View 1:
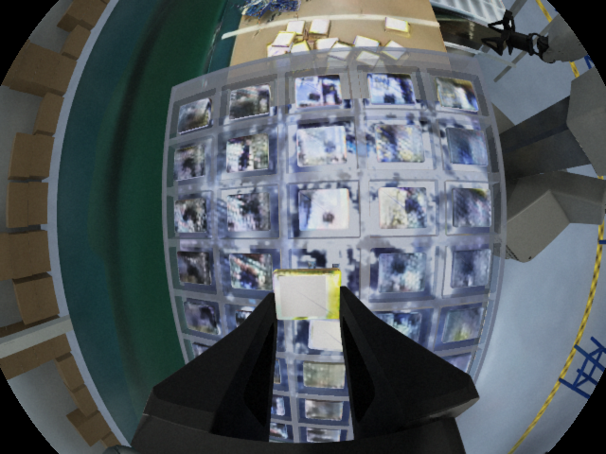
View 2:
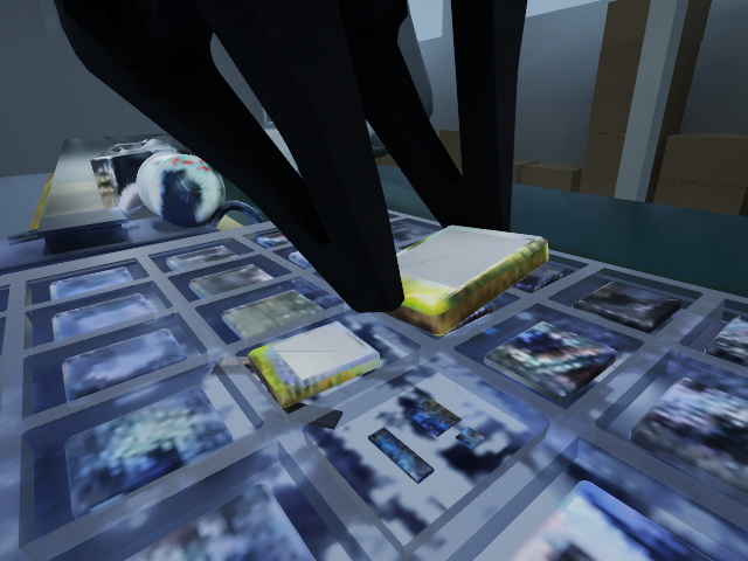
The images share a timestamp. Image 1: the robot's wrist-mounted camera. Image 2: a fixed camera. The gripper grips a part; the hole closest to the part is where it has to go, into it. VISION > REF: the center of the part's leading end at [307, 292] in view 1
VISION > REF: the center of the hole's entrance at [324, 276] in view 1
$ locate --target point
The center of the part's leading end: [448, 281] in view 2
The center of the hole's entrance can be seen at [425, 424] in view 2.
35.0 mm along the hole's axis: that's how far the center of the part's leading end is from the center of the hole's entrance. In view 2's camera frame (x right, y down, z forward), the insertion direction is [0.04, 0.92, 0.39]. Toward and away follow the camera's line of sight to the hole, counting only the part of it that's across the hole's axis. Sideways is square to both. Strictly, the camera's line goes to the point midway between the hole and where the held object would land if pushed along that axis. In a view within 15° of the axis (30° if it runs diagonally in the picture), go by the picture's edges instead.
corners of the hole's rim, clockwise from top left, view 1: [288, 248], [361, 248], [360, 303], [290, 301]
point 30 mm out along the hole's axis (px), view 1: [318, 291]
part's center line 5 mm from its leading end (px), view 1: [307, 297]
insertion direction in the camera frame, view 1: [0.19, -0.05, 0.98]
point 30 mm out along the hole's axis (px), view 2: [427, 309]
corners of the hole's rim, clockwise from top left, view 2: [299, 428], [438, 355], [553, 420], [404, 547]
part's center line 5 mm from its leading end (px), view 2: [444, 259]
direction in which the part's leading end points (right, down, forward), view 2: [0.23, 0.88, 0.41]
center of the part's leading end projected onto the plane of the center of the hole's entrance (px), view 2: [443, 417]
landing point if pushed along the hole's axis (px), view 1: [316, 274]

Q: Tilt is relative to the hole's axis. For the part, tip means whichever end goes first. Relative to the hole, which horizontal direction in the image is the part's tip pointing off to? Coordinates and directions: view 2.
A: Right

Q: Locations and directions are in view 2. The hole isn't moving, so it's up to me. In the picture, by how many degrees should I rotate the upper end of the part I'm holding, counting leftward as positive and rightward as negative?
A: -10.7°

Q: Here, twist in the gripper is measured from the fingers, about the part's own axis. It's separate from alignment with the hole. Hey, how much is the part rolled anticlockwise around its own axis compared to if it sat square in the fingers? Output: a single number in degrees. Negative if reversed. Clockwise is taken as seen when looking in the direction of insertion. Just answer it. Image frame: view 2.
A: -0.6

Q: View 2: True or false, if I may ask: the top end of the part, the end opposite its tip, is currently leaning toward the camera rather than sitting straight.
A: True

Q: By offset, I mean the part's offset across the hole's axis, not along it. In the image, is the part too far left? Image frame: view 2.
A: No

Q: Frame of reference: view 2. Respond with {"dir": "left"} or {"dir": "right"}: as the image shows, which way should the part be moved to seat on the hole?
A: {"dir": "left"}

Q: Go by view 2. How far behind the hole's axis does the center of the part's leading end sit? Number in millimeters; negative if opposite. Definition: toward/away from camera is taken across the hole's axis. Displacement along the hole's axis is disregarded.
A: 2.8

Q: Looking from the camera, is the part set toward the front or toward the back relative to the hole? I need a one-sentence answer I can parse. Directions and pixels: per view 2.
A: It is set toward the back.

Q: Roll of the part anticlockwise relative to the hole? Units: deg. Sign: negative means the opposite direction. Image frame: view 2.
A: -0.6
